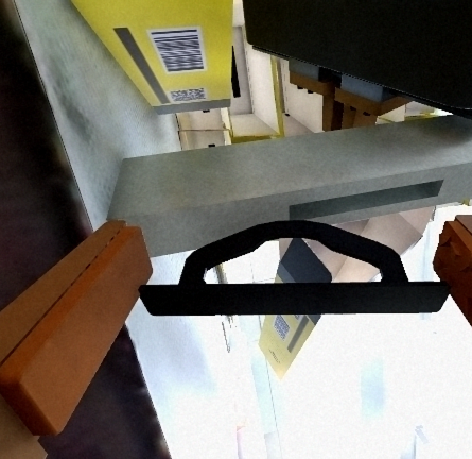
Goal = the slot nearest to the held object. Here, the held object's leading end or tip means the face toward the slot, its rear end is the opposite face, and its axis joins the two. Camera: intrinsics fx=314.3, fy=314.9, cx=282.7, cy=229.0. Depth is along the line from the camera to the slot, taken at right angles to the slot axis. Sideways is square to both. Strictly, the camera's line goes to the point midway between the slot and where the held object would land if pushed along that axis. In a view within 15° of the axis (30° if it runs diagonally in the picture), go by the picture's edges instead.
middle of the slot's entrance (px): (367, 200)
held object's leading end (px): (291, 222)
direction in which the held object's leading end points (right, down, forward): [0.00, -0.68, 0.73]
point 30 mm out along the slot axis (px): (414, 266)
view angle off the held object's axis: 42°
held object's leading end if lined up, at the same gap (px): (390, 232)
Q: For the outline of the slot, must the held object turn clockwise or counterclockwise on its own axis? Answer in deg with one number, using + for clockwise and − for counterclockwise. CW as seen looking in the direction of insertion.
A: 0
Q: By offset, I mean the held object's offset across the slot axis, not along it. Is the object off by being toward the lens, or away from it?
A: Toward the lens, 24 mm.
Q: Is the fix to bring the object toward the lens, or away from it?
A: Away from the lens, 24 mm.
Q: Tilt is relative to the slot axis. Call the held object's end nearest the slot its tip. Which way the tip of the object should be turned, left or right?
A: It should be turned to the left.
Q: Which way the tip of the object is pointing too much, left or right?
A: It points too much to the right.
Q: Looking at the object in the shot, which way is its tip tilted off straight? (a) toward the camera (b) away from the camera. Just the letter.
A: b
